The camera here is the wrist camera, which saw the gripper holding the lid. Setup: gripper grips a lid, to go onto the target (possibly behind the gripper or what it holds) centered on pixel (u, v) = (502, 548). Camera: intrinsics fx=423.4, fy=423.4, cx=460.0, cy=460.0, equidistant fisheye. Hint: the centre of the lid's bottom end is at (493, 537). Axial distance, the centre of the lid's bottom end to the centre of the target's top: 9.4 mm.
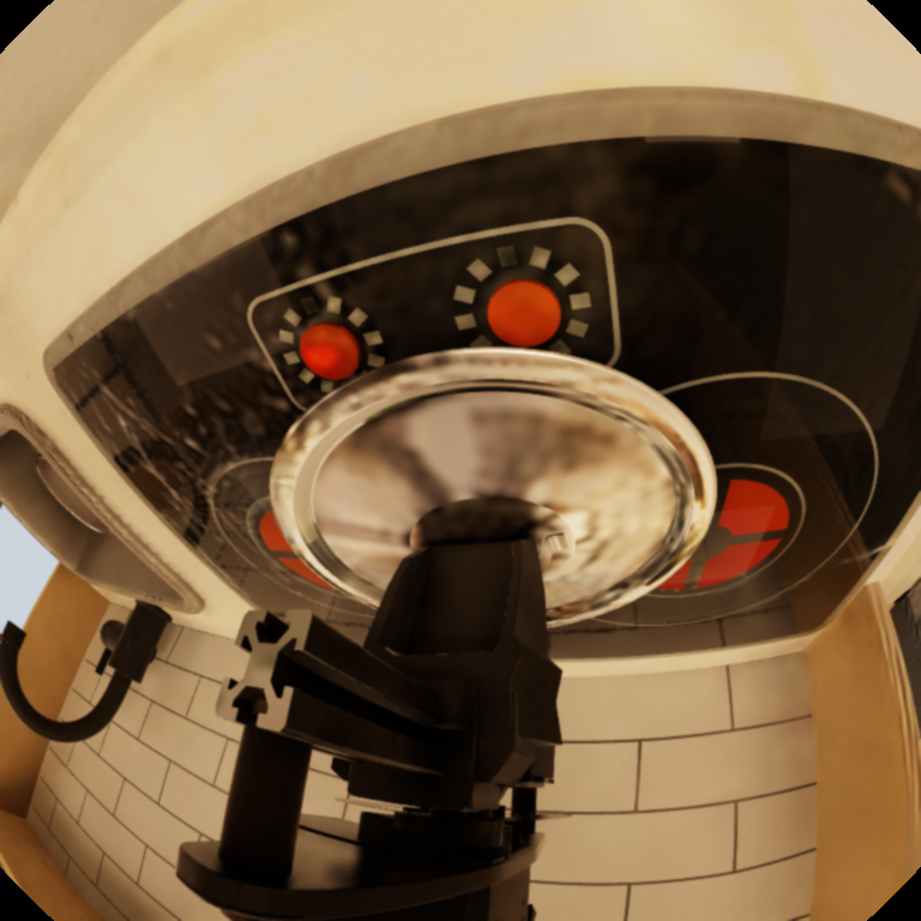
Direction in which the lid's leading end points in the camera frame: [0.06, -0.71, 0.70]
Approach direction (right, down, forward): [0.15, -0.70, 0.70]
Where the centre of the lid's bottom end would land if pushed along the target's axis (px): (497, 505)
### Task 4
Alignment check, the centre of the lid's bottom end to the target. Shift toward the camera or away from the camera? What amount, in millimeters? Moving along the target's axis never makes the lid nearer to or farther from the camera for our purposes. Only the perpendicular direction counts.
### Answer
Away, 18 mm
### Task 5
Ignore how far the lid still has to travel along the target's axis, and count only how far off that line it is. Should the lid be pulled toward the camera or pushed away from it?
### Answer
pushed
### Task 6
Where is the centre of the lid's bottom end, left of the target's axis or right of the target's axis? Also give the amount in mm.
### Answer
Left, 3 mm
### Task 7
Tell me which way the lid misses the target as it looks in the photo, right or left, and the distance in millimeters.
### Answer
Left, 3 millimeters
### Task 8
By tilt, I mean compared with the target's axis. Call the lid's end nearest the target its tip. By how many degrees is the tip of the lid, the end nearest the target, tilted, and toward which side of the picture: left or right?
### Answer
5° to the left
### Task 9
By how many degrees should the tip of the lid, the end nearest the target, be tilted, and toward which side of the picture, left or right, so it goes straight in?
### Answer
5° to the right
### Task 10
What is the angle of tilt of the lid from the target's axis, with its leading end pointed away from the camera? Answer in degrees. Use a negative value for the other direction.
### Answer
-1
